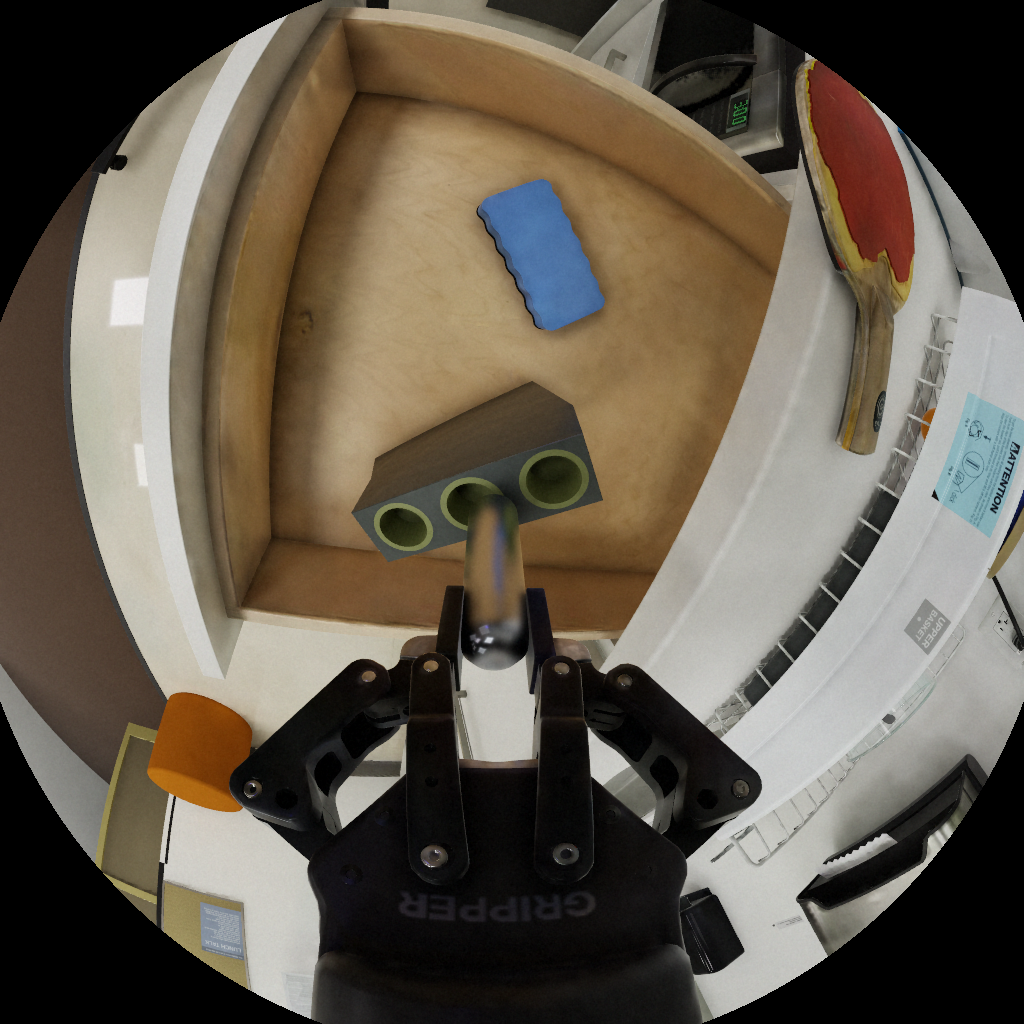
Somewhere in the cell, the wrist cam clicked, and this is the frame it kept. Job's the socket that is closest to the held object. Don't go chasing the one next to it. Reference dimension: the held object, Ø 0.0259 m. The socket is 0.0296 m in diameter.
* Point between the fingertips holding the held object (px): (494, 604)
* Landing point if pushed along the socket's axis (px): (493, 506)
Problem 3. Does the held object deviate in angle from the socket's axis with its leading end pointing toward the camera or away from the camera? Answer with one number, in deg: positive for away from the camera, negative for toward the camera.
4
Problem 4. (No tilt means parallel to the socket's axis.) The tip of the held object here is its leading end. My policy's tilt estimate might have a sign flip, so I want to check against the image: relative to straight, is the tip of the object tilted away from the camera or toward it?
The tip is tilted away from the camera.
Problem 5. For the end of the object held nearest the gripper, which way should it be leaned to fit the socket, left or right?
left
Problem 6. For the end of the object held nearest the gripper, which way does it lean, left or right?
right
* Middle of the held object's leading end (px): (493, 513)
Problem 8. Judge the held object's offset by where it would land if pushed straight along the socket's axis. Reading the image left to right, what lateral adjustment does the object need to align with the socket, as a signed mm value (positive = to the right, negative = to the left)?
-11.3 mm
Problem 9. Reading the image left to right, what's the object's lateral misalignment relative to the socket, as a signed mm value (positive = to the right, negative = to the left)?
+11.3 mm
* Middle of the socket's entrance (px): (473, 505)
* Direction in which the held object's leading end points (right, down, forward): [-0.05, -0.54, 0.84]
